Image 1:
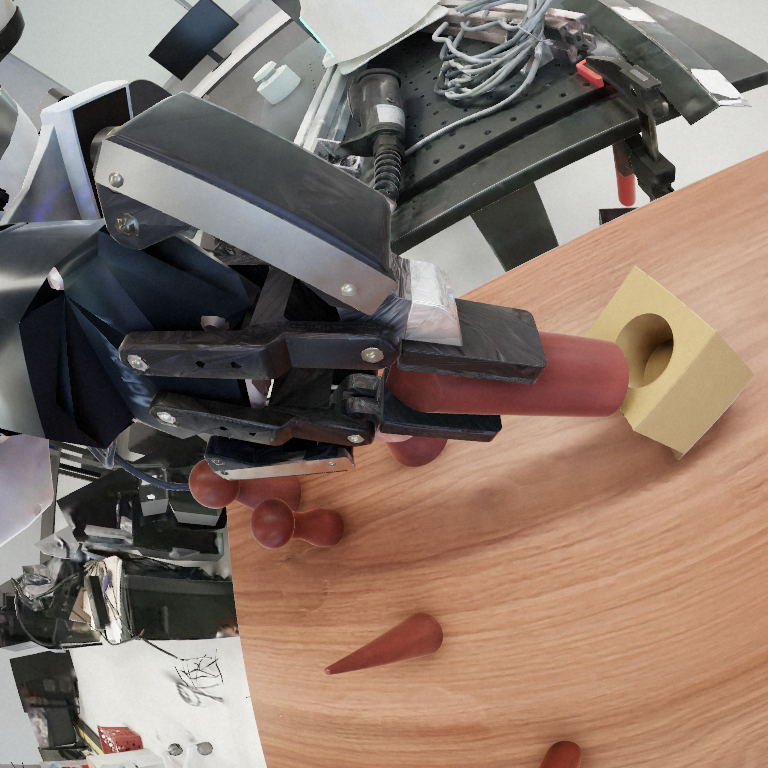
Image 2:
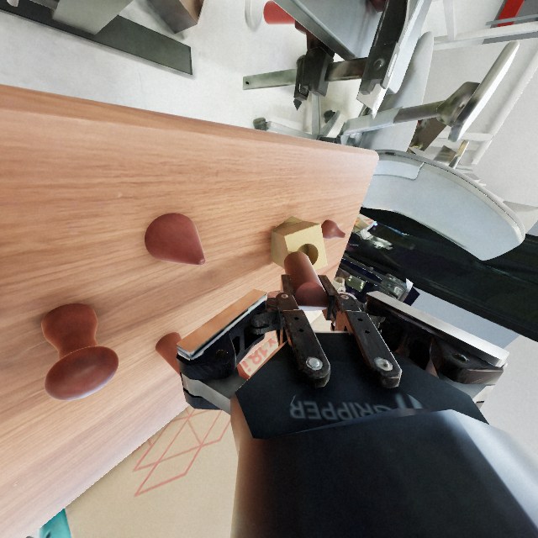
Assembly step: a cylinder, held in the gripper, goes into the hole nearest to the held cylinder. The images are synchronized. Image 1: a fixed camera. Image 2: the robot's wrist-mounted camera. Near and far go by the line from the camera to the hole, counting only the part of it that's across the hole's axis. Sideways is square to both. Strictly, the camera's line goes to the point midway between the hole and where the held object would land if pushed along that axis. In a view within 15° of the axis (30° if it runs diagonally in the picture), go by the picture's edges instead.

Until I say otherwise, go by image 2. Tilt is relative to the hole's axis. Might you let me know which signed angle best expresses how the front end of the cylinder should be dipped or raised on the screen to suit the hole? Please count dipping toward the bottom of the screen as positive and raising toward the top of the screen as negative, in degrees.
+14.2°

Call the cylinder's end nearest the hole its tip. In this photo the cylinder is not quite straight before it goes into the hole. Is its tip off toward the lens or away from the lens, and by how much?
Away from the lens, 9.4°

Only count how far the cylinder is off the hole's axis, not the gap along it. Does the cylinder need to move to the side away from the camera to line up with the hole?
Yes

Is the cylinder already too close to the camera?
Yes

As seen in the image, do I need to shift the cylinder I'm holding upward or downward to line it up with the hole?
upward
